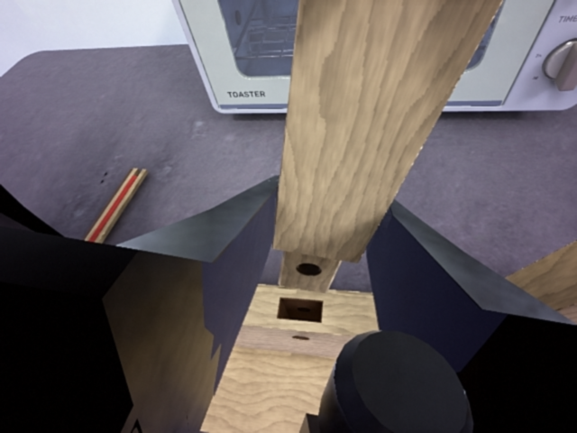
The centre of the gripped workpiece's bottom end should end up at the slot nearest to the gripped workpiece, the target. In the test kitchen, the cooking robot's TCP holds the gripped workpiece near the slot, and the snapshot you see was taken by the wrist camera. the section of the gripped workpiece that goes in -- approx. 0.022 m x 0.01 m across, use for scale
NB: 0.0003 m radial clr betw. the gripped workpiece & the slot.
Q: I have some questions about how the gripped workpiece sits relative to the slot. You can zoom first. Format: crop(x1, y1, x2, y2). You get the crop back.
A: crop(190, 130, 410, 350)
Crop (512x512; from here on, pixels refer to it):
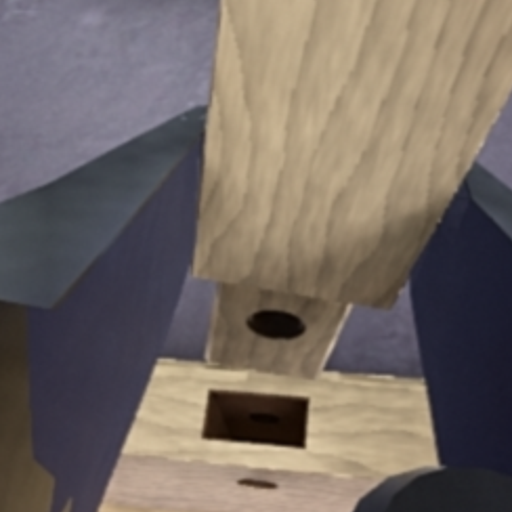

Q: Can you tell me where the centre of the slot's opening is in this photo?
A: (255, 417)

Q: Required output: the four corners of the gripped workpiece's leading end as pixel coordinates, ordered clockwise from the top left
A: (211, 317), (321, 336), (318, 383), (203, 363)

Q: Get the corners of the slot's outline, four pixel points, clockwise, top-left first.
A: (209, 389), (307, 398), (304, 447), (202, 437)

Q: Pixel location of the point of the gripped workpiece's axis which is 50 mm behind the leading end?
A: (312, 188)

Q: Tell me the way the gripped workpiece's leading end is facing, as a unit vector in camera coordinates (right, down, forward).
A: [-0.10, 0.61, 0.79]

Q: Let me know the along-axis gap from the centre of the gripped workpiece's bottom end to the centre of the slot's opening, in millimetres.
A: 35 mm

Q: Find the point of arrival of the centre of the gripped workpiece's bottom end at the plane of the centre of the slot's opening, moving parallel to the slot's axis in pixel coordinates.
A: (277, 408)

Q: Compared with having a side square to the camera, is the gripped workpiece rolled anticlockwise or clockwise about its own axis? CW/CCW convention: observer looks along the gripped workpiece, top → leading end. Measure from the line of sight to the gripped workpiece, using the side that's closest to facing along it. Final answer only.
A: anticlockwise

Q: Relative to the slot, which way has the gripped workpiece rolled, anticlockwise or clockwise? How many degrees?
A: clockwise, 0.3°

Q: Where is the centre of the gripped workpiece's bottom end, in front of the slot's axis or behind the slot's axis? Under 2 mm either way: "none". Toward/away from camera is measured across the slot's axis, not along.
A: none

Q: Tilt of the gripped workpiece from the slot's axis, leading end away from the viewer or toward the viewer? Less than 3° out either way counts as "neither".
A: neither
